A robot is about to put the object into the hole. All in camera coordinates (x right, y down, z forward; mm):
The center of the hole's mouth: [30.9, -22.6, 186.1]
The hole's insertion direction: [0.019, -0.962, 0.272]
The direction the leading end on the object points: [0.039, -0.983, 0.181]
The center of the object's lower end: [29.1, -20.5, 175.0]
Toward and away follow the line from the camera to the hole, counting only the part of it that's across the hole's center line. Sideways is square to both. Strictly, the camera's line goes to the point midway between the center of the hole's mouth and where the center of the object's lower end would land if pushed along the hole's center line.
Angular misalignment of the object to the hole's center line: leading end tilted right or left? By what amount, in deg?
2.0° right

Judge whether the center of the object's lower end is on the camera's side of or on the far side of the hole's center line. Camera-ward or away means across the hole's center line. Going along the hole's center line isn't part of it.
Camera's side

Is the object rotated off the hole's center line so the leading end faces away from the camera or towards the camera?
Towards
